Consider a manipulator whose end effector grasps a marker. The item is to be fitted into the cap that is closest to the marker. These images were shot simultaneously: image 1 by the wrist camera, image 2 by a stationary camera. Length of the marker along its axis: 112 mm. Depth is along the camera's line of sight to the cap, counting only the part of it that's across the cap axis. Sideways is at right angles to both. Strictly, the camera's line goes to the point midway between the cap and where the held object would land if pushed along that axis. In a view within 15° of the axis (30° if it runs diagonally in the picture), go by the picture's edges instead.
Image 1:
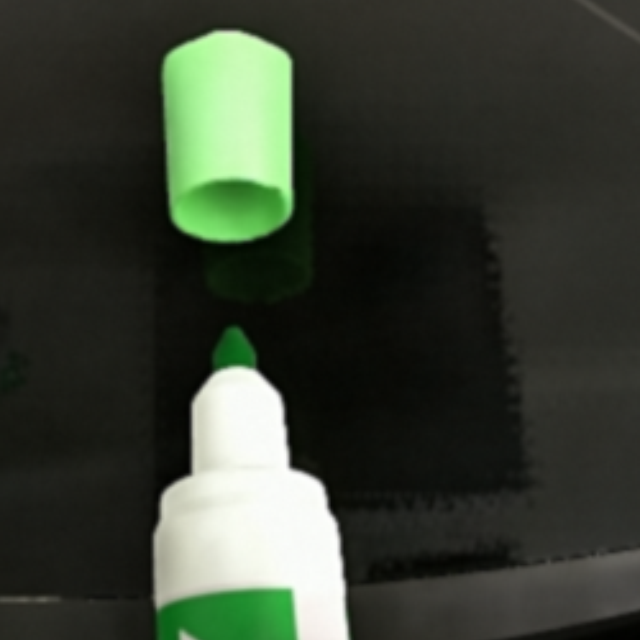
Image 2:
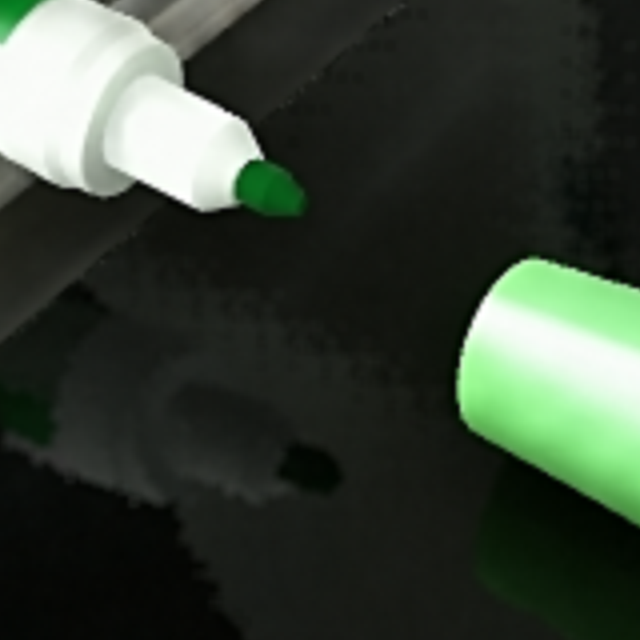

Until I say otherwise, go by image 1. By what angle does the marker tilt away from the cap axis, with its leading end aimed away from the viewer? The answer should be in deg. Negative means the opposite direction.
9
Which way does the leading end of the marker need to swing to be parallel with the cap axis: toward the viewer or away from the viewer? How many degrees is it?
toward, 9°
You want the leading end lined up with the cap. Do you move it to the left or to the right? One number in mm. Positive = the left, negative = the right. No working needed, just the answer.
-0.4
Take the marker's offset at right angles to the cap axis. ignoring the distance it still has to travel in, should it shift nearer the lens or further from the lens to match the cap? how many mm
further from the lens, 7.5 mm
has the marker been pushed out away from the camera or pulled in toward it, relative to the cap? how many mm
pulled in toward the camera, 7.5 mm
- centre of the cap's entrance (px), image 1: [231, 211]
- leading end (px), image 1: [232, 330]
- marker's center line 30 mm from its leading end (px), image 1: [250, 607]
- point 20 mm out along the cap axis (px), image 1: [237, 358]
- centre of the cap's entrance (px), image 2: [509, 346]
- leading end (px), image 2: [303, 206]
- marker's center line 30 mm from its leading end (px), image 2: [44, 76]
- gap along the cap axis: 19.7 mm
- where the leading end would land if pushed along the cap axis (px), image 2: [495, 285]
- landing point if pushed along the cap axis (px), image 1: [226, 178]
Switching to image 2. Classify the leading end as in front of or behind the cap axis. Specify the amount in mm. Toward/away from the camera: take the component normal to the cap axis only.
in front, 6.3 mm
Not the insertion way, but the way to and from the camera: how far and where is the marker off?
6.3 mm too close to the camera
